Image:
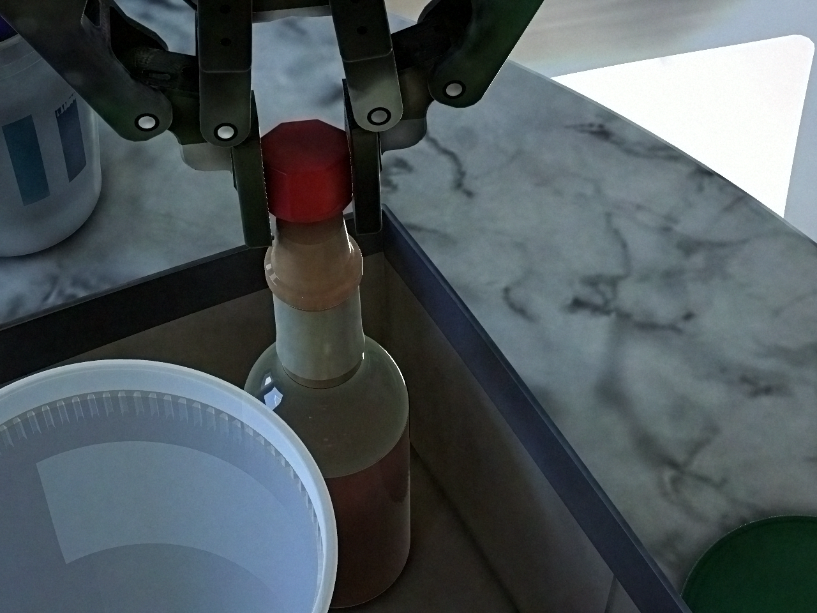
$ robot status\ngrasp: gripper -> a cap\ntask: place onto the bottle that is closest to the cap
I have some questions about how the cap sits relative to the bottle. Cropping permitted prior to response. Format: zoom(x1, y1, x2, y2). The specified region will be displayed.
zoom(240, 150, 390, 300)
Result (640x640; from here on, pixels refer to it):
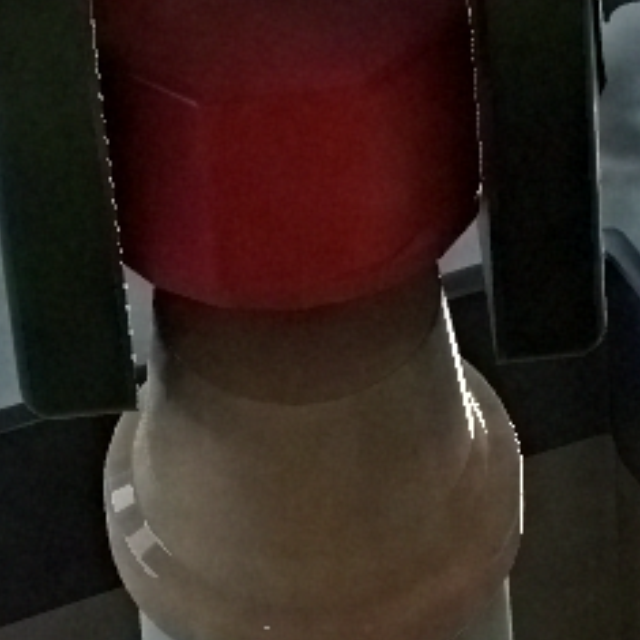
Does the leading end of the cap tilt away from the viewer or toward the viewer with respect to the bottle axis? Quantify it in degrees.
13 deg toward
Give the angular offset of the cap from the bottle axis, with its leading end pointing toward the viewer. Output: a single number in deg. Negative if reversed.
13
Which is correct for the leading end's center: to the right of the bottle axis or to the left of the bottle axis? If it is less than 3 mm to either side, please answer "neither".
neither
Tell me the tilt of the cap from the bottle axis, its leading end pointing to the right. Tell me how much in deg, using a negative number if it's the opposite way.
1
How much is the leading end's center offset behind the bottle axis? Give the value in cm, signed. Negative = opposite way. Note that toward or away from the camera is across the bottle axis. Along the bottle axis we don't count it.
0.0
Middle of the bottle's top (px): [297, 290]
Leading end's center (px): [287, 187]
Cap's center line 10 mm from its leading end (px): [274, 52]
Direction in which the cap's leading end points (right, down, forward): [0.04, 0.76, 0.65]
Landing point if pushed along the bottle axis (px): [295, 290]
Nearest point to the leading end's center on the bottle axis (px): [289, 188]
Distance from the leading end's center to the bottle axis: 0.0 cm
